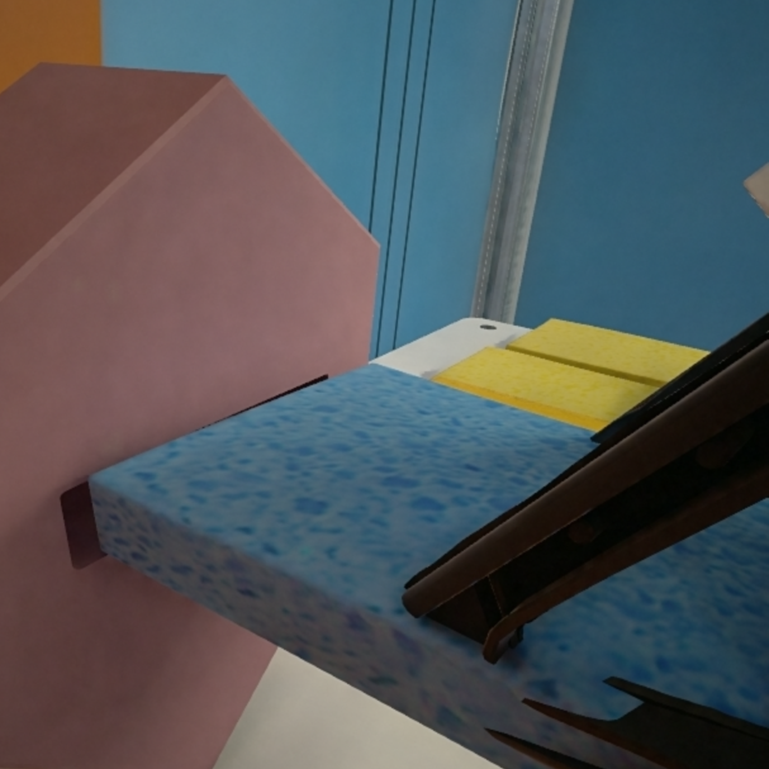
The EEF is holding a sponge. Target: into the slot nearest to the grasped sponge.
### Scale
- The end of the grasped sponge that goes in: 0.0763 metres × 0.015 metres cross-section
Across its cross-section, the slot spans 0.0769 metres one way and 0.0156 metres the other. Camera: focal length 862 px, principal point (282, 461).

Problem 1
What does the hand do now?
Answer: Swing the sponge's tail end 3° toward the top of the picture and 2° away from the viewer, pivoting on its leading end. Shift the sponge 4.7 mm toward the bottom of the picture and 2.2 mm away from the viewer. Then slide it straight in.
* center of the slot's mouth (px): (218, 458)
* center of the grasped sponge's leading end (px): (248, 442)
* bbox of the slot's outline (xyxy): [62, 372, 329, 576]
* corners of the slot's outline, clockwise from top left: (62, 487), (329, 372), (324, 438), (67, 576)
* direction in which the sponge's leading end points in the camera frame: [-0.78, -0.32, 0.54]
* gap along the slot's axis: 6.6 mm
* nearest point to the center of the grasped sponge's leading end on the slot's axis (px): (246, 468)
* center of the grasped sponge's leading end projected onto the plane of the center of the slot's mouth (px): (220, 432)
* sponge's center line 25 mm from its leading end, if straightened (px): (368, 481)
